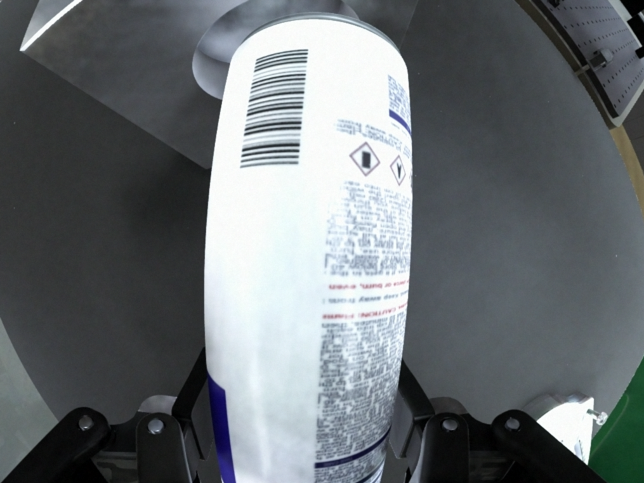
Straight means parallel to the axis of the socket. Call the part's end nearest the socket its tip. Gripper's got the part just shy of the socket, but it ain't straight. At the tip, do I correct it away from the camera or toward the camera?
Toward

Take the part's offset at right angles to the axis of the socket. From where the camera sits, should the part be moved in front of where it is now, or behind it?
in front

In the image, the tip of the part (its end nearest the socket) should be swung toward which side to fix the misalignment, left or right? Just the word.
left

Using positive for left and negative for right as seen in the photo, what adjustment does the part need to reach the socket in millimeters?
+11.5 mm
